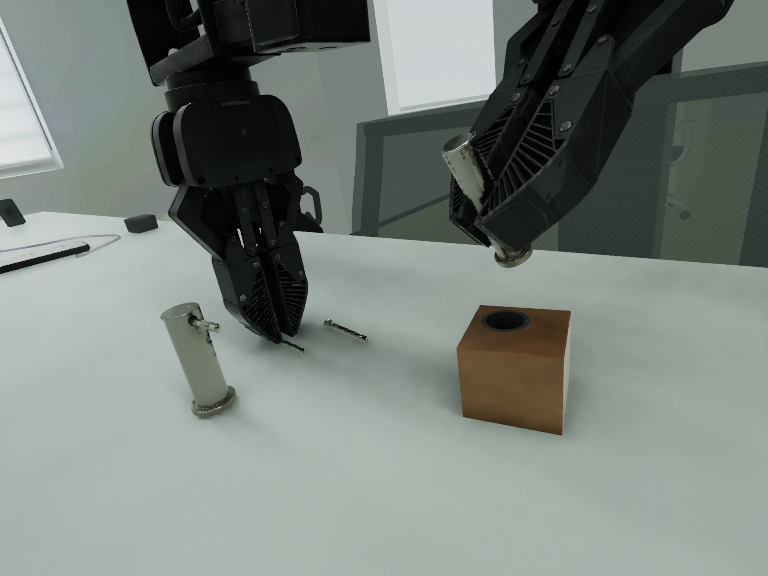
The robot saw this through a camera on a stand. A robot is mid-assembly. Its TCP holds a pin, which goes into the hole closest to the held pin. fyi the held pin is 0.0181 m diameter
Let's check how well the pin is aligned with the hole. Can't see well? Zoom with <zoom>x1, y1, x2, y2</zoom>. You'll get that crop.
<zoom>360, 90, 620, 350</zoom>
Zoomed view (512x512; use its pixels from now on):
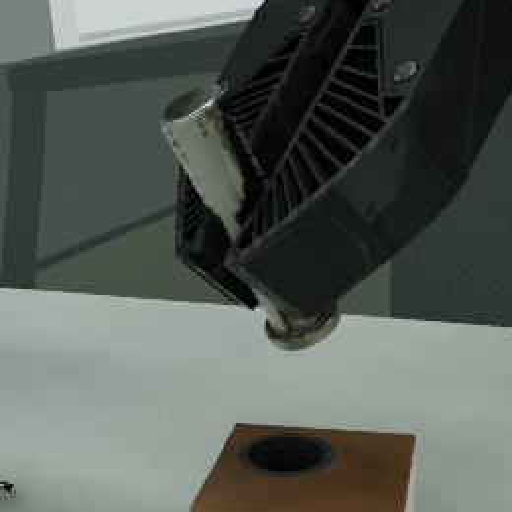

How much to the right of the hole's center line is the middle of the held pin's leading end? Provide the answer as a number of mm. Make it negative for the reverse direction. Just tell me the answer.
5.7

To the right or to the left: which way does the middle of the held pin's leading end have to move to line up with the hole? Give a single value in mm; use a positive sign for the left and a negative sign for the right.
5.7

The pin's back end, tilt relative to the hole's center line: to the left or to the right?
left

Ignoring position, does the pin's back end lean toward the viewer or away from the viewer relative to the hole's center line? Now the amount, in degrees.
toward, 20 degrees

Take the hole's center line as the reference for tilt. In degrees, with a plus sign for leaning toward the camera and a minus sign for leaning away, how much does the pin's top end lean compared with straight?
+20°

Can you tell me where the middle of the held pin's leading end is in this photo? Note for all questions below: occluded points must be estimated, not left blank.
[305, 325]

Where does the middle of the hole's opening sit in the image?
[285, 453]

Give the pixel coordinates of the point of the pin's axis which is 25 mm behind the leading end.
[264, 247]

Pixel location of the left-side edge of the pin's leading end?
[269, 336]

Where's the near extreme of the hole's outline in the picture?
[285, 471]

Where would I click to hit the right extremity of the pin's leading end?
[342, 313]

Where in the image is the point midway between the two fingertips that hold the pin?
[237, 288]

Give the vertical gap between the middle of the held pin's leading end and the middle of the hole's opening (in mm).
35.1 mm

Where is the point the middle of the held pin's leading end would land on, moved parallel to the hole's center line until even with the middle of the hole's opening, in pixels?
[308, 453]
